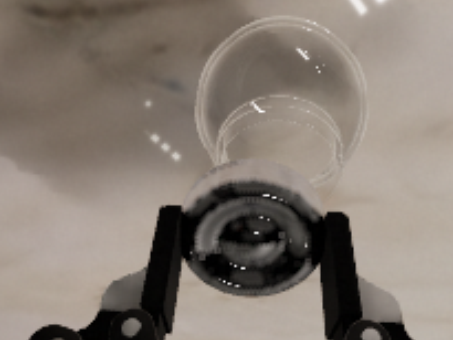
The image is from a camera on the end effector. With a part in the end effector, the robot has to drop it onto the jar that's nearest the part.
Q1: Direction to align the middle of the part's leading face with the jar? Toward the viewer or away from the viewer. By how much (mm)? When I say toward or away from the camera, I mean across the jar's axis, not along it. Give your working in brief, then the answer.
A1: Leading end at [252, 221], jar at [278, 172]
Gap along the axis ≈ 10.9 mm
Pushed straight on, it lands at [254, 202]
Its miss has a component of 31.0 px away from the viewer
Scale that way ≈ 2.04 px/mm
Offset = 31.0 / 2.04 = 15.2 mm
=> 15.2 mm toward

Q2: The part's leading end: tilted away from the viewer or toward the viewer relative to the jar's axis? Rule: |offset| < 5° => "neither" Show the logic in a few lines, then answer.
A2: If it were straight, the part would be seen about 44° from end-on
It's seen about 35° from end-on
Its back end leans 44 - 35 = 9° toward the viewer, so its leading end points away from the viewer
=> Away

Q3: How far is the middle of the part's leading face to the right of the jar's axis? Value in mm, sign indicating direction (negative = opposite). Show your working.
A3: Leading end at [252, 221], jar at [278, 172]
Gap along the axis ≈ 10.9 mm
Pushed straight on, it lands at [254, 202]
Its miss has a component of 21.5 px to the left
Scale that way ≈ 2.64 px/mm
Offset = 21.5 / 2.64 = 8.1 mm
=> -8.1

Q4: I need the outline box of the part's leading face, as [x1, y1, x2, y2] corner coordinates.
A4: [181, 158, 323, 274]

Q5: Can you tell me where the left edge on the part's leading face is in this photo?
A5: [181, 218]
